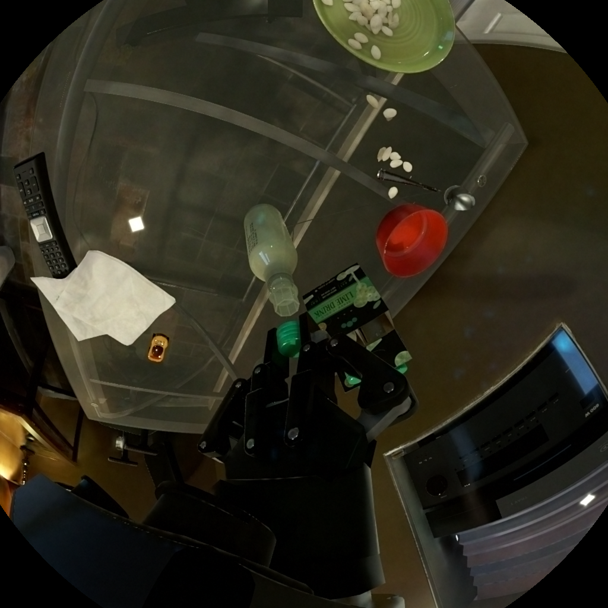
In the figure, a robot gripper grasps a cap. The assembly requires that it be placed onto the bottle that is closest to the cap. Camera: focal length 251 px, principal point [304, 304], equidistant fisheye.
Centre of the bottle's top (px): [287, 307]
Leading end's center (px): [292, 330]
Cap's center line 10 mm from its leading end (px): [294, 341]
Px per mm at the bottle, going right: 1.3
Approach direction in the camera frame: [-0.25, -0.69, 0.68]
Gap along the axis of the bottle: 15 mm
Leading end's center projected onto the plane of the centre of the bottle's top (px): [288, 317]

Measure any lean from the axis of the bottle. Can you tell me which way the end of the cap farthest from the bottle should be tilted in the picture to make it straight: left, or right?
Right

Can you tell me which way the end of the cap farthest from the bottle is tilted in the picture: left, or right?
Left

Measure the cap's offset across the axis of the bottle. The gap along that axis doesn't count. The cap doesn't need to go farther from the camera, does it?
No, it doesn't.

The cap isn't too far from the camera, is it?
Yes, it is.
